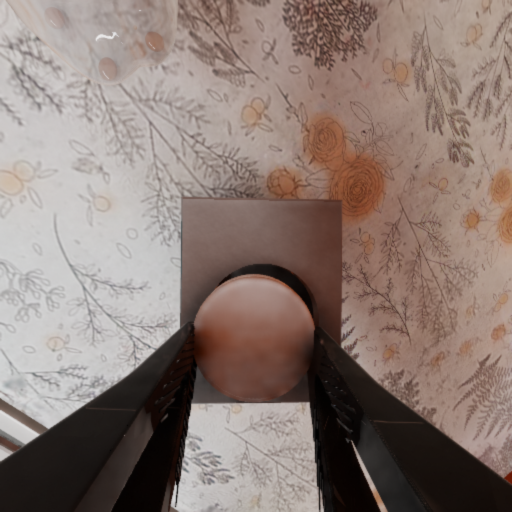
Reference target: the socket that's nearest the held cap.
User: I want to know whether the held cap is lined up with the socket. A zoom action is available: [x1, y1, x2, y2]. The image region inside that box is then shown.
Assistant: [80, 200, 340, 460]
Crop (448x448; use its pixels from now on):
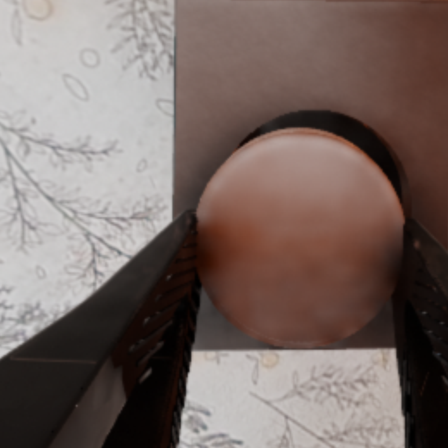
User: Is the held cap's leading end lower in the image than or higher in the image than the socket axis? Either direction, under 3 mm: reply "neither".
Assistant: neither
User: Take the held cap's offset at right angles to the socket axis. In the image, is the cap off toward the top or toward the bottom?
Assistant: Bottom
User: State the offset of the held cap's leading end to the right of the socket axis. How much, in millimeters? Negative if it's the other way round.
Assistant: -3.4
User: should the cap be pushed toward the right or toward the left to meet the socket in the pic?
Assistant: toward the right
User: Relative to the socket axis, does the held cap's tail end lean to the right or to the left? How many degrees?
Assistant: Left, 2 degrees
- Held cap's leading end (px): (299, 224)
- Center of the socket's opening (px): (314, 208)
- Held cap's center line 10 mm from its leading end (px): (299, 235)
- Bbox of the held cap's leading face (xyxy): [202, 127, 395, 322]
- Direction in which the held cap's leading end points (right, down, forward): [-0.02, 0.05, 1.00]
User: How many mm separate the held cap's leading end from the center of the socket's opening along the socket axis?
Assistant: Hard to tell when looking along the axis: about 0 to 10 mm. A look from the side would settle it.
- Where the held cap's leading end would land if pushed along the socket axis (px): (298, 219)
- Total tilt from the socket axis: 3 degrees
